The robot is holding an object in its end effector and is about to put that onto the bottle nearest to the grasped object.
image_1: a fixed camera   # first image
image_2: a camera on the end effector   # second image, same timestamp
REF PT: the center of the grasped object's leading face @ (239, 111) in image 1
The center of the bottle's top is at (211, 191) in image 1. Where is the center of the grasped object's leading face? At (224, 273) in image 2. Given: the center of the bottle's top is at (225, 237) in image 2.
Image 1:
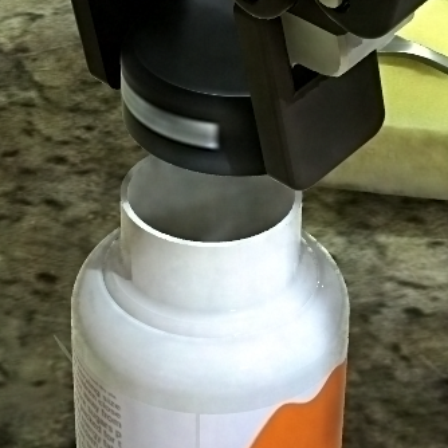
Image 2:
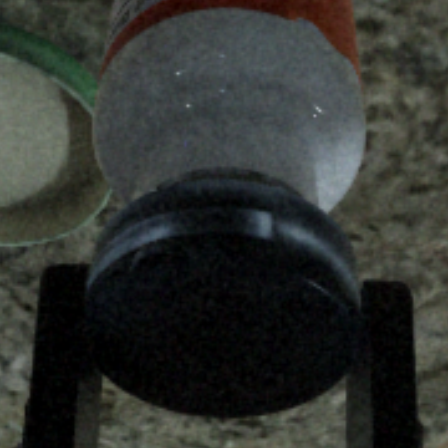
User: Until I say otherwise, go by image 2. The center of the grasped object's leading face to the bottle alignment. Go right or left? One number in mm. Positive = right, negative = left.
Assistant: 0.0
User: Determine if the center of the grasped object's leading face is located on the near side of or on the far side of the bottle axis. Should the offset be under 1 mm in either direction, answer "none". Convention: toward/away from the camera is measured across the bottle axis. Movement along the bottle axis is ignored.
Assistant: near side
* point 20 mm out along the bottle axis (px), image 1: (212, 94)
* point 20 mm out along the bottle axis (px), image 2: (222, 332)
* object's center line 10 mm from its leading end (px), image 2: (222, 326)
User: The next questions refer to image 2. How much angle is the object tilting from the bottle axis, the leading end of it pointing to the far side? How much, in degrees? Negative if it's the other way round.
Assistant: -1
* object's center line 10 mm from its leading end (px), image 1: (239, 61)
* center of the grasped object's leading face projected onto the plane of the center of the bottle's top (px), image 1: (238, 177)
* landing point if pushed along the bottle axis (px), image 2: (226, 209)
